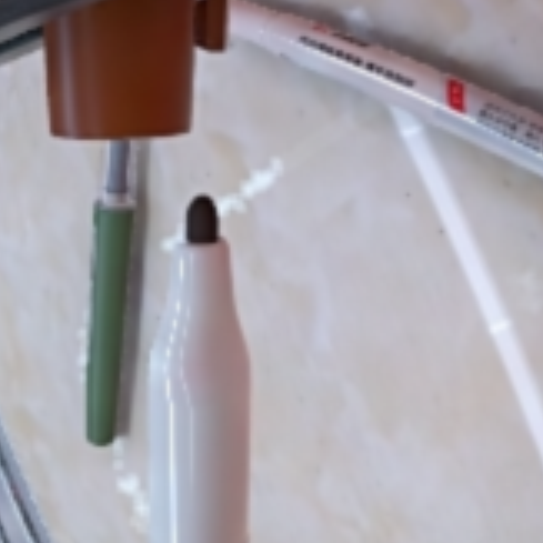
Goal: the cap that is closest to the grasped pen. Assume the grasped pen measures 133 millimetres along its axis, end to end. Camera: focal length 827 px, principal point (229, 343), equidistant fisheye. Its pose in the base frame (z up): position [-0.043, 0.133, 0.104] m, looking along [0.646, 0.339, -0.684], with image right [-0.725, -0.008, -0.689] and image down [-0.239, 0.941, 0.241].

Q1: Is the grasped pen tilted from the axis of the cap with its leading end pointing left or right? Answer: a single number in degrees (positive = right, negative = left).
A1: 0
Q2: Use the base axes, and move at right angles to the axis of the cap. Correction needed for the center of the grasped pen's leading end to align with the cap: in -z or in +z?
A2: +z
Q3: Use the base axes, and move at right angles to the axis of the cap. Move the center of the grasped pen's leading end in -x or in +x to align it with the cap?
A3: +x
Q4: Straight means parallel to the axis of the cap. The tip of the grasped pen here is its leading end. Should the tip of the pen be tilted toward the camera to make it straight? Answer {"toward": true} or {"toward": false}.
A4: {"toward": false}
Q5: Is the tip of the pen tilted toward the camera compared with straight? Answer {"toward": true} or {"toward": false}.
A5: {"toward": true}
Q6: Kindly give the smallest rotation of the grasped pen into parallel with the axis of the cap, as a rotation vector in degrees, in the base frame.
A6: [3, 0, 4]
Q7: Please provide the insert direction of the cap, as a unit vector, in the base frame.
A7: [0.00, -1.00, 0.00]
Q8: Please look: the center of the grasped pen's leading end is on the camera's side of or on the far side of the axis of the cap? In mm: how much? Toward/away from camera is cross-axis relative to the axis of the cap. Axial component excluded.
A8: Hard to tell from this view: probably between 13 mm to the camera's side and 2 mm to the camera's side. A closer look or another angle would help.
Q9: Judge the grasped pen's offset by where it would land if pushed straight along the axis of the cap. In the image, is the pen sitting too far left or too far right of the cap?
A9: Right
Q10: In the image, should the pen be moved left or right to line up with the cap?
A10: Left
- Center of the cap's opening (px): (120, 133)
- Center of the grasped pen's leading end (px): (202, 194)
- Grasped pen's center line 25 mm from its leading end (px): (199, 487)
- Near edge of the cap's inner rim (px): (117, 139)
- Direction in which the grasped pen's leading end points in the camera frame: [0.02, -0.91, -0.41]
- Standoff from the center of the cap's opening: 4 mm
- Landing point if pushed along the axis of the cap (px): (202, 137)
